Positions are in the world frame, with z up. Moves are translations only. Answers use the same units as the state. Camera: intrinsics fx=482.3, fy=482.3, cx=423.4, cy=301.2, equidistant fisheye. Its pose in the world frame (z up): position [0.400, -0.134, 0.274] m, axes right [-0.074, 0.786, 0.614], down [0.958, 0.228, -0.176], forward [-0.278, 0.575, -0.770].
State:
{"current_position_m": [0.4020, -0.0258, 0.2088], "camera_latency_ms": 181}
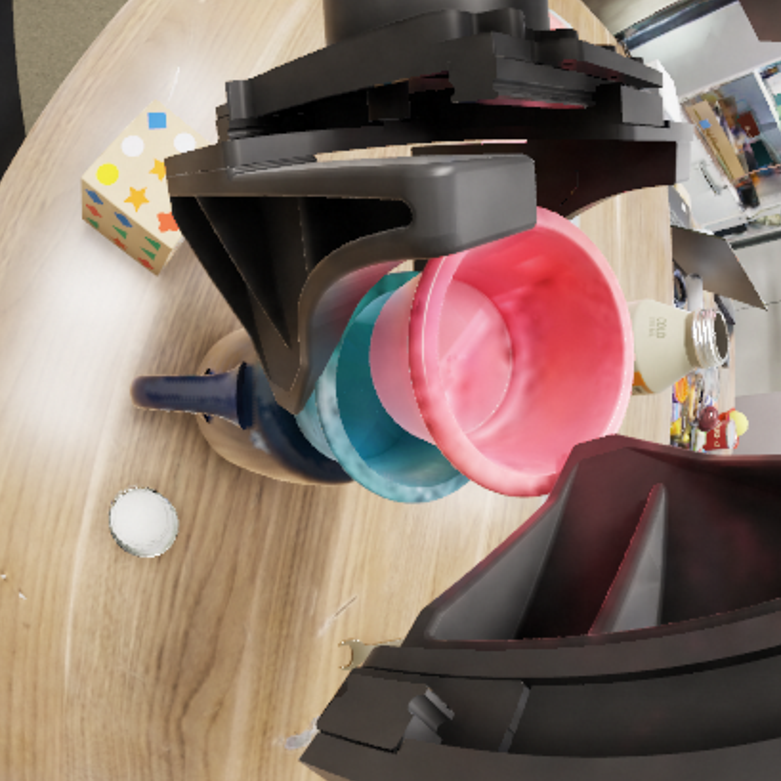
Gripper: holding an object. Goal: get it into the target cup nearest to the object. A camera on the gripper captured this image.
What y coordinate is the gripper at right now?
-0.0258 m
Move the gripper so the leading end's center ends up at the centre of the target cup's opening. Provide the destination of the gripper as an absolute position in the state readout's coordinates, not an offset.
[0.4109, -0.0271, 0.2016]
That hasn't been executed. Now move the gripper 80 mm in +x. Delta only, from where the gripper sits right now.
[0.0800, 0.0000, 0.0000]
